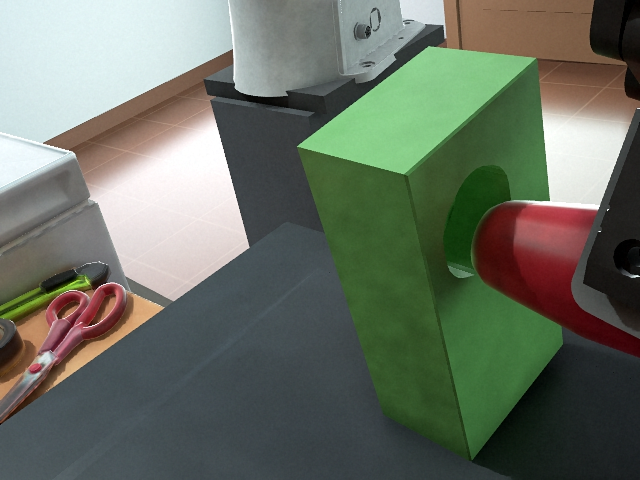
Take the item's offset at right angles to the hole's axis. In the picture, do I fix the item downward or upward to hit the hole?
Fix it upward in the picture.
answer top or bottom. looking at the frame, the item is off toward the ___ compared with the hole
bottom
